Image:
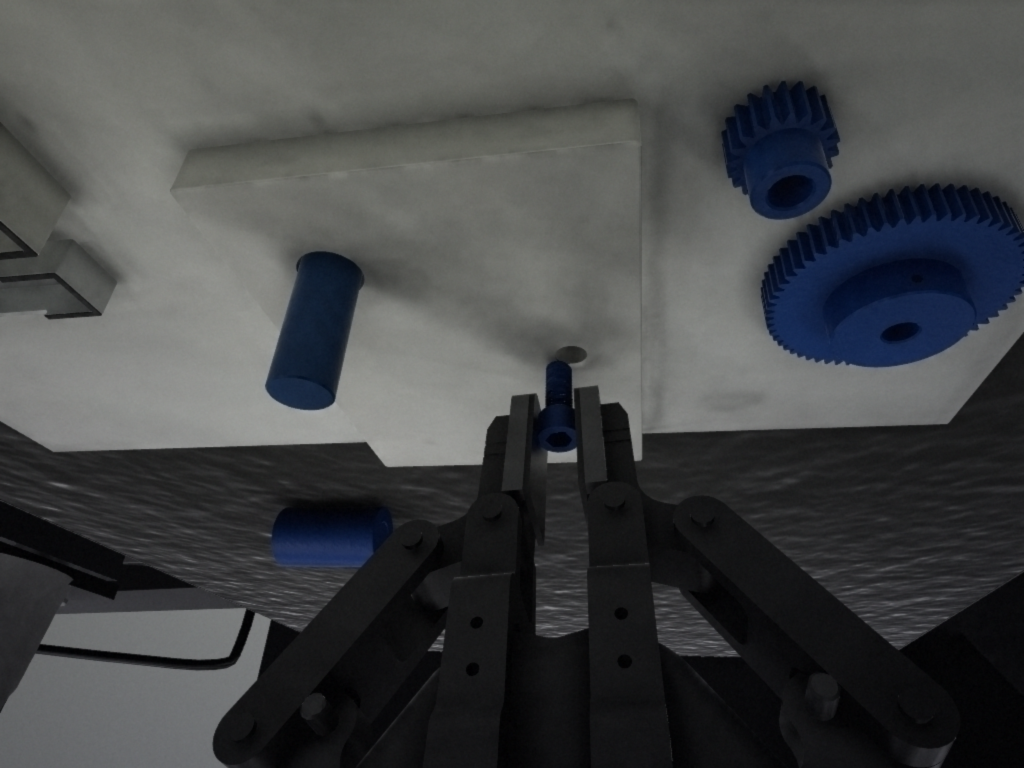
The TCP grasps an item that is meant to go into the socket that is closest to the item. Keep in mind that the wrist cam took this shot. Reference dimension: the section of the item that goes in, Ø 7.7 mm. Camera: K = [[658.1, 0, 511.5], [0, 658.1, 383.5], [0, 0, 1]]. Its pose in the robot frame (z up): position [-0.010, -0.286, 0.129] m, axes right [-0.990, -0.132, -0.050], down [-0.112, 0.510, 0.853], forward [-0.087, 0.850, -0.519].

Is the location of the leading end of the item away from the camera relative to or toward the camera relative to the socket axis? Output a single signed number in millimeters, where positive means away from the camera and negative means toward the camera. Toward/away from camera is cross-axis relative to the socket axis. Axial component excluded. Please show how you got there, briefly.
Leading end at (558, 369), socket at (571, 355)
Gap along the axis ≈ 2.3 mm
Pushed straight in, it lands at (558, 362)
Its miss has a component of 7.3 px away from the camera
Scale that way ≈ 1.86 px/mm
Offset = 7.3 / 1.86 = 3.9 mm
=> 3.9

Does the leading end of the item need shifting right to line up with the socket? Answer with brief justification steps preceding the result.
Leading end at (558, 369), socket at (571, 355)
Gap along the axis ≈ 2.3 mm
Pushed straight in, it lands at (558, 362)
Its miss has a component of 12.3 px left
Scale that way ≈ 3.37 px/mm
Offset = 12.3 / 3.37 = 3.6 mm
=> Yes

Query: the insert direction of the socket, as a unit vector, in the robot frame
[0.00, 0.00, -1.00]

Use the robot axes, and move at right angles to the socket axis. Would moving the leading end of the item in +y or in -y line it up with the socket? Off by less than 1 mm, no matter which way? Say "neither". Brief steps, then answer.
Move right ≈ 3.7 mm, along [-0.98, -0.19, 0.00]
Move away from the camera ≈ -3.9 mm, along [-0.19, 0.98, 0.00]
y: 3.7 × -0.19 + -3.9 × 0.98 = -4.5 mm
=> -y

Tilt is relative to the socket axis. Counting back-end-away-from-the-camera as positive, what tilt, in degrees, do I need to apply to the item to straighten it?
11 degrees

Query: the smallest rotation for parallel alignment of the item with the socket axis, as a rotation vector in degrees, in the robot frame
[-11, -1, 0]

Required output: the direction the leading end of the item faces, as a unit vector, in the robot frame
[-0.02, 0.19, -0.98]
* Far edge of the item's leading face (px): (558, 378)
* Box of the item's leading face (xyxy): [545, 360, 572, 378]
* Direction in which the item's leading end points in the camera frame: [0.04, -0.74, 0.67]
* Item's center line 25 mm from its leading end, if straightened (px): (557, 444)
